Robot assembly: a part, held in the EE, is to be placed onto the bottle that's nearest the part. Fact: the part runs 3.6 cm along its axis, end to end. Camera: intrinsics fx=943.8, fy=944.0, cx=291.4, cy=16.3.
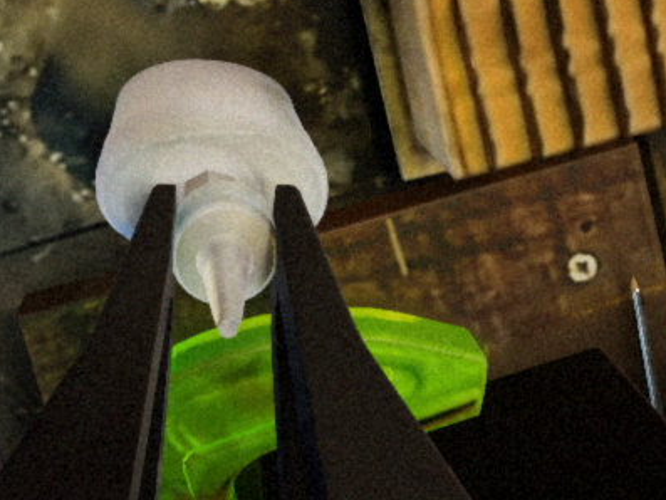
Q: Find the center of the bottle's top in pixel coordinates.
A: (212, 217)

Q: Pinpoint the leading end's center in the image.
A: (223, 230)

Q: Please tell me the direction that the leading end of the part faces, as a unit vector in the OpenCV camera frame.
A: [-0.09, -0.12, 0.99]

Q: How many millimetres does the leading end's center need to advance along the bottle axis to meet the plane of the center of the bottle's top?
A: 15 mm

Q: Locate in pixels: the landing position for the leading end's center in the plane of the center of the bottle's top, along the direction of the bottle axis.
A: (221, 200)

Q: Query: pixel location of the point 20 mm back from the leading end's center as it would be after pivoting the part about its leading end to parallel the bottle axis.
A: (228, 281)

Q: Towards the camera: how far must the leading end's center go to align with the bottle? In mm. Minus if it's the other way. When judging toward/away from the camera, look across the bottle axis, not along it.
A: -3

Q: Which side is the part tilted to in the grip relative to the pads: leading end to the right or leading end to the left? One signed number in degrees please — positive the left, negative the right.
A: 0

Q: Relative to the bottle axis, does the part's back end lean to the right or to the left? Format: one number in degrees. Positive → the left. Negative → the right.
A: +1

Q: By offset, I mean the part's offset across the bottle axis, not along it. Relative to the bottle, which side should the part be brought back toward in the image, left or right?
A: Left
